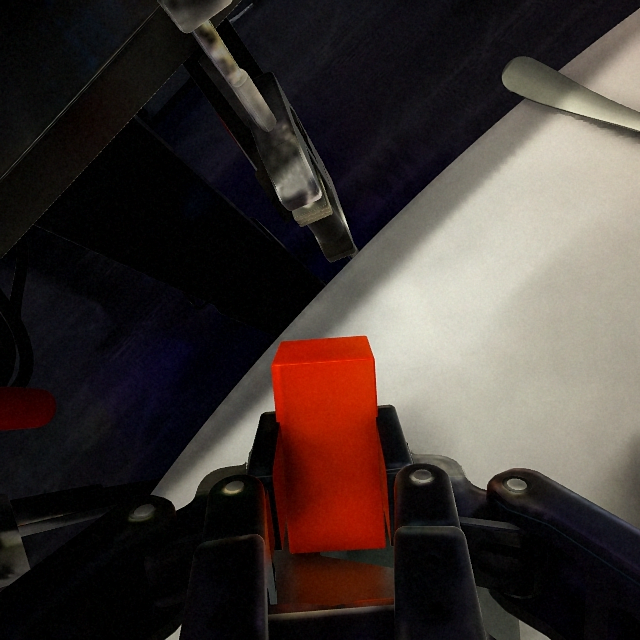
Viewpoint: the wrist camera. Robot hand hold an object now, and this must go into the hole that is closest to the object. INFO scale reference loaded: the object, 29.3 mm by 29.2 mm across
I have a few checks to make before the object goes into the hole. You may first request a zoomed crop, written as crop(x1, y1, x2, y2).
crop(80, 260, 460, 640)
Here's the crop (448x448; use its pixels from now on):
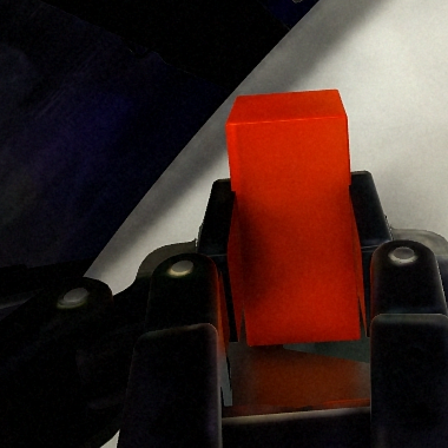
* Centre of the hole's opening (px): (350, 319)
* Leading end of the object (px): (303, 310)
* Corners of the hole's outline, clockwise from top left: (311, 279), (411, 293), (398, 368), (281, 348)
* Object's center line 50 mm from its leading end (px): (289, 138)
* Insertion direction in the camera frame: [0.07, 0.96, 0.26]
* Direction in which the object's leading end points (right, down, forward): [0.08, 0.98, 0.19]
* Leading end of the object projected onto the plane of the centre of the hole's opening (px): (303, 315)
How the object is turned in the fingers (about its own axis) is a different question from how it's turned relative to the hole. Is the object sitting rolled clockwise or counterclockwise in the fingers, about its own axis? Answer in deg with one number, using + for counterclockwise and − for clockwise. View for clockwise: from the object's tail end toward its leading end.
-1
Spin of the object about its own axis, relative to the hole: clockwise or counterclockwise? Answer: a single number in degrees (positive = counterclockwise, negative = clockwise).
17
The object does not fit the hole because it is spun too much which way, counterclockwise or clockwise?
counterclockwise
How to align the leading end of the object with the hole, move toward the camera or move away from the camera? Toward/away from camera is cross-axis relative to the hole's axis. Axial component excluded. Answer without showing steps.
Toward
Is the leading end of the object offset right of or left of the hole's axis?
Left
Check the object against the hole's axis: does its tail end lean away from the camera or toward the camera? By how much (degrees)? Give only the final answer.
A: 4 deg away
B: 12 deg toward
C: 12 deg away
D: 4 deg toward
A
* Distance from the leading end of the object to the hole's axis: 13.1 mm
